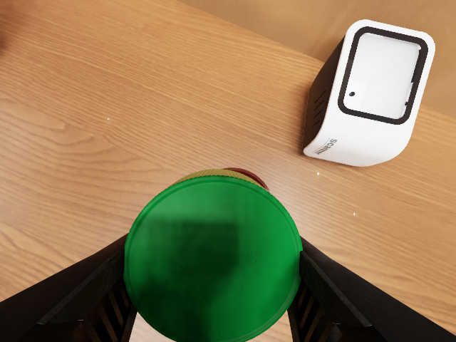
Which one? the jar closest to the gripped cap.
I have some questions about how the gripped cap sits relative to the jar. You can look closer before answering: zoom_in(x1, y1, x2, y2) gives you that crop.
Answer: zoom_in(80, 92, 330, 342)
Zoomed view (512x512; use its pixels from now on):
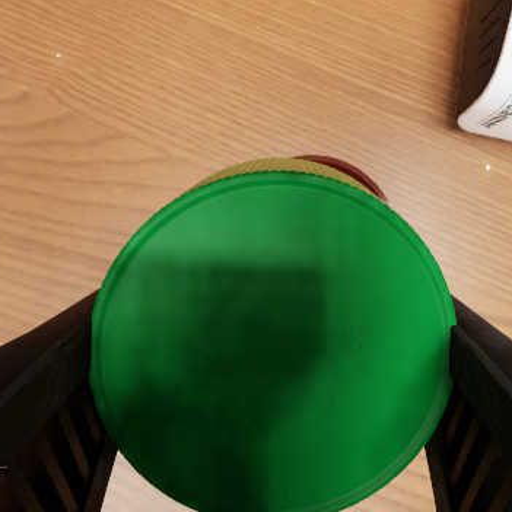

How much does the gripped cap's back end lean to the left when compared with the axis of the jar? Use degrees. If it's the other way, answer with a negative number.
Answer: 1

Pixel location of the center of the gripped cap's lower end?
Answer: (279, 294)

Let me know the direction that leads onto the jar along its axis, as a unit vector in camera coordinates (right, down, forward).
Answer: [-0.06, 0.25, 0.97]

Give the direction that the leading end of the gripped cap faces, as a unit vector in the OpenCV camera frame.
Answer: [-0.05, -0.08, 1.00]

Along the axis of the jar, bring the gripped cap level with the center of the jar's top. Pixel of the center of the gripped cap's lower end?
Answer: (279, 285)

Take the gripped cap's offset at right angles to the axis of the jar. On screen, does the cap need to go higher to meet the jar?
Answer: Yes

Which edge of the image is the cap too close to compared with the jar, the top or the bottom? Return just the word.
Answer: bottom

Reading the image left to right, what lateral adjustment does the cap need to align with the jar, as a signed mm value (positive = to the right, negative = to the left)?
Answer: +11 mm

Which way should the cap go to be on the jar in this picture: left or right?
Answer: right

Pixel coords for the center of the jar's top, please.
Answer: (313, 239)

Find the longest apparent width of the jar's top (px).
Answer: 180 px

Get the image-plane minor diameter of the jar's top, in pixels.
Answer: 174 px

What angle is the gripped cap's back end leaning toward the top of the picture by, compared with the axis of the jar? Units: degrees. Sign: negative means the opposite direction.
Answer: -19

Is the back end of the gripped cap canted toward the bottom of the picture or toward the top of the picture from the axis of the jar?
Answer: down

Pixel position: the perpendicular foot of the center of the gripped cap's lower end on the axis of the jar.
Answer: (323, 234)

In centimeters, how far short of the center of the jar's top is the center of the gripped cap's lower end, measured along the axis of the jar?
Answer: Hard to tell from nearly end-on: probably 2.4 to 3.7 cm. A side view would help.

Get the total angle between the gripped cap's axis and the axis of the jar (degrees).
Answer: 19°
